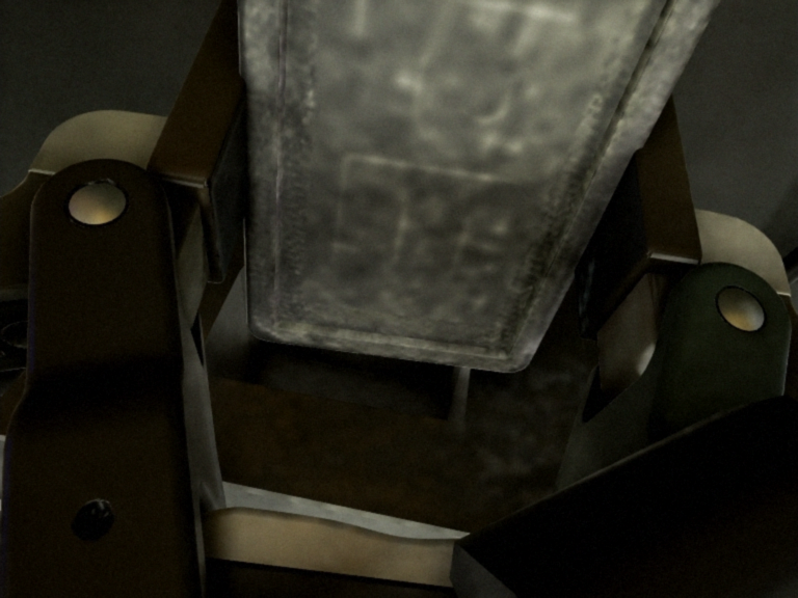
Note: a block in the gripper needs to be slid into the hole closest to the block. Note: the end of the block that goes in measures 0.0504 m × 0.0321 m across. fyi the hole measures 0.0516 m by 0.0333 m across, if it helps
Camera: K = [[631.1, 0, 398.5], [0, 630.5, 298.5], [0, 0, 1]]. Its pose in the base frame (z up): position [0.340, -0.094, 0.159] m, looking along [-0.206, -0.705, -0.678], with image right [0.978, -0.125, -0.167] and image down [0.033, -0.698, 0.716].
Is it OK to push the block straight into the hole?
No. Swing the block's tail end 3 deg left, pivoting on its leading end. Turn it 6 deg clockwise, as seen from its tail end. Move the block 8.6 mm left and 2.3 mm closer to the camera. Then guide it straight in.
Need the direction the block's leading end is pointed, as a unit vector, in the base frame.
[-0.28, -0.96, 0.01]
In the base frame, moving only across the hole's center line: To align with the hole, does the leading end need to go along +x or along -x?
-x
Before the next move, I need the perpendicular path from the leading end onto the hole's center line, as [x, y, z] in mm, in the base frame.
[-8.1, 1.9, 3.3]
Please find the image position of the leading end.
(393, 297)
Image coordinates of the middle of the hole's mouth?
(345, 331)
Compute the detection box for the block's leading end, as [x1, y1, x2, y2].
[251, 225, 519, 380]
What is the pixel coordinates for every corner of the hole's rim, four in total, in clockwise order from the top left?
(248, 252), (478, 297), (463, 427), (190, 371)
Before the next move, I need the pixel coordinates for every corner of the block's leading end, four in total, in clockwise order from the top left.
(284, 225), (509, 261), (519, 380), (251, 342)
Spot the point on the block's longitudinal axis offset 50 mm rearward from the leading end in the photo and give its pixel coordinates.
(447, 54)
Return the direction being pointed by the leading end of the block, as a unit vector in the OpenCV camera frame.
[-0.16, 0.66, 0.73]
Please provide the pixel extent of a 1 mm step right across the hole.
5.0
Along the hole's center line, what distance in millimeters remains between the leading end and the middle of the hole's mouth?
8.9 mm
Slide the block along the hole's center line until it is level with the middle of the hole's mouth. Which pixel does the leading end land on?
(389, 327)
